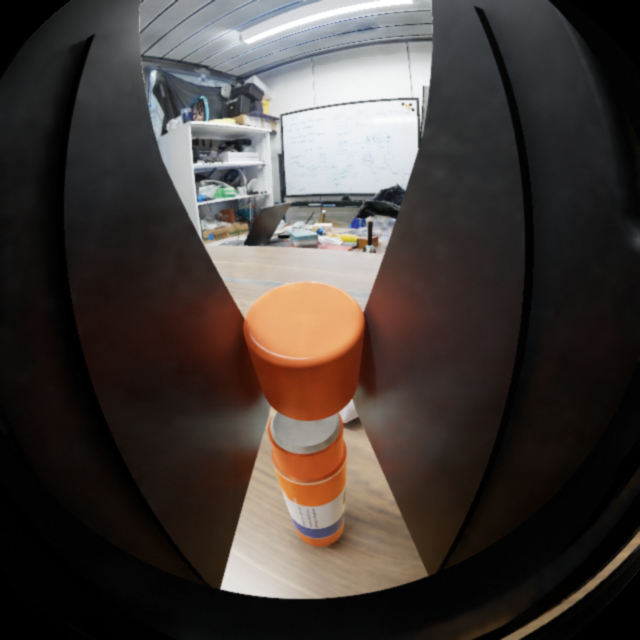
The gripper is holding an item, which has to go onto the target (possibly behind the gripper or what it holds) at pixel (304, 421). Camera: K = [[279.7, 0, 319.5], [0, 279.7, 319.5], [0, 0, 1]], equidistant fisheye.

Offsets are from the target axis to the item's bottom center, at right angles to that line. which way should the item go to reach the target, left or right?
left
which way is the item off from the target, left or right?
right
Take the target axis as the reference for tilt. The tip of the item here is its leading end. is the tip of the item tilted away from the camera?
yes
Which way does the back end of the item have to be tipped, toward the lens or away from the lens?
Away from the lens
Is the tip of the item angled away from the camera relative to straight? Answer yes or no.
yes
